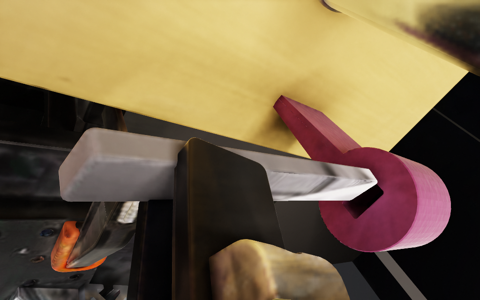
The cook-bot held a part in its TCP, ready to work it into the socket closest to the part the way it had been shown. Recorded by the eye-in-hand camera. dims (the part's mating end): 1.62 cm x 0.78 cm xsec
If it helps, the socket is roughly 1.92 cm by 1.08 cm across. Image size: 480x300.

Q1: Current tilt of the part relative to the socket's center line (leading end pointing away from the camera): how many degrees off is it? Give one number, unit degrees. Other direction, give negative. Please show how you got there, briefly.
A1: If it were straight, the part would be seen about 27° from end-on
It's seen about 24° from end-on
Its back end leans 27 - 24 = 3° toward the camera, so its leading end points away from the camera
Answer: +3
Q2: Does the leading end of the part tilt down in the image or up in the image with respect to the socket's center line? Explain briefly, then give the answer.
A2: Leading end at [360, 184]
50 mm back along its center line: [299, 179]
If it were straight, that would be at [294, 172]
The difference has a component of 6.5 px down in the image
At about 2.79 px/mm, that's 6.5 / 2.79 = 2.3 mm
Its back end leans asin(2.3 / 50) = 3° that way, so its leading end points up in the image
Answer: up
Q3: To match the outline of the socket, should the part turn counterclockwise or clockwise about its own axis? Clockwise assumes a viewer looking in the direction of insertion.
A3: counterclockwise
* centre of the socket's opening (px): [361, 197]
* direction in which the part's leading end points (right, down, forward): [0.71, 0.11, 0.69]
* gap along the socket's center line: 2.5 mm
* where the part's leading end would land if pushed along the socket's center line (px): [363, 185]
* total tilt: 4 degrees
